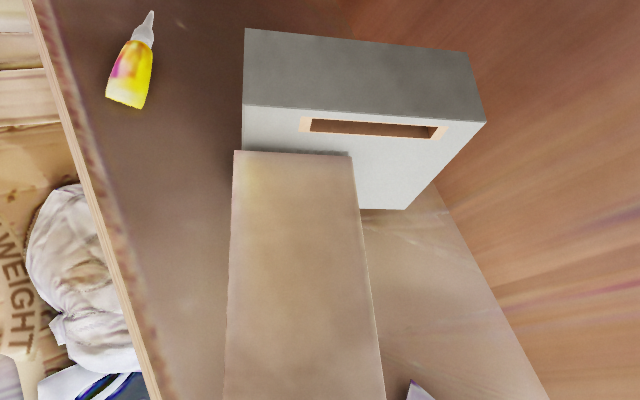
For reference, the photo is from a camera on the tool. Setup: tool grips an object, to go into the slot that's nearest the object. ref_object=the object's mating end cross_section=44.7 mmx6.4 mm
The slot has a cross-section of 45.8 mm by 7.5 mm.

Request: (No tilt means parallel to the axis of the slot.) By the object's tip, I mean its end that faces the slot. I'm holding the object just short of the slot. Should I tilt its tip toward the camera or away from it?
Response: Toward the camera.

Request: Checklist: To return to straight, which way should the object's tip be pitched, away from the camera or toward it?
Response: The tip should be pitched 5° toward the camera.

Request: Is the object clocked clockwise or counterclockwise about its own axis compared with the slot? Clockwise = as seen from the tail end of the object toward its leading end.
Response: Clockwise

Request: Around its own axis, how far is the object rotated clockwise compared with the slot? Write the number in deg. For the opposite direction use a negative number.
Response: 3

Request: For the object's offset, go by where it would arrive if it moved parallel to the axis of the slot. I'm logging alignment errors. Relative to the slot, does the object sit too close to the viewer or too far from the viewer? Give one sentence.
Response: It sits too far from the viewer.

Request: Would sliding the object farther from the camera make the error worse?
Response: Yes

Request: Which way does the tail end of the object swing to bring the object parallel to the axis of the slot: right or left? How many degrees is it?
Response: 2 degrees left

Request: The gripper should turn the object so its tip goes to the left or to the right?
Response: So the tip goes to the right.

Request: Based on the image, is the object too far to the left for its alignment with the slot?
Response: Yes

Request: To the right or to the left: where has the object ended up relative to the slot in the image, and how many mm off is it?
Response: To the left, 30.0 mm
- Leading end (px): [294, 156]
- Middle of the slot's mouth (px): [374, 129]
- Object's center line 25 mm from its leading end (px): [297, 214]
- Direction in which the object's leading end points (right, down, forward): [-0.08, -0.86, 0.50]
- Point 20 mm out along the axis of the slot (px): [381, 179]
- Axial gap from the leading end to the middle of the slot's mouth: 2.0 mm
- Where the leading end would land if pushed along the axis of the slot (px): [294, 152]
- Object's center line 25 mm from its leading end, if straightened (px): [296, 217]
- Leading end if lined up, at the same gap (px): [375, 134]
